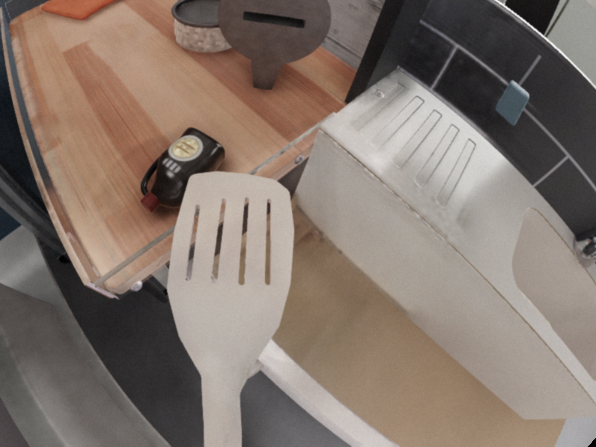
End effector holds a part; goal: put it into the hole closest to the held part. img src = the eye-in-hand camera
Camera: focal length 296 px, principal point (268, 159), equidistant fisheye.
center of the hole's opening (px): (274, 19)
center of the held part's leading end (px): (240, 175)
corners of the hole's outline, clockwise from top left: (243, 11), (306, 20), (304, 28), (242, 20)
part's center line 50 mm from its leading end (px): (231, 319)
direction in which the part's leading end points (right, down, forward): [-0.01, -0.69, 0.72]
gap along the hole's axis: 115.0 mm
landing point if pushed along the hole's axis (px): (260, 18)
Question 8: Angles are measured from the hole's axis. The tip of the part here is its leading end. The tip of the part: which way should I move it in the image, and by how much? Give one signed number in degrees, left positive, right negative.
-2°
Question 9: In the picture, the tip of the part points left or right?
left
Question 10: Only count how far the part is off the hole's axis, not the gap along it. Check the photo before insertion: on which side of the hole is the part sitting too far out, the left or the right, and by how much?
The left, 8.7 mm
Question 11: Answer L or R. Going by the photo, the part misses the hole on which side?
L
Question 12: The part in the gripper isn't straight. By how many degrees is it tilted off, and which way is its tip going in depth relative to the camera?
11°, tip away from the camera
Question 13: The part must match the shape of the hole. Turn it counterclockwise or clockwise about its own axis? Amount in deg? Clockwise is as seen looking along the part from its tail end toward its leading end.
counterclockwise, 1°
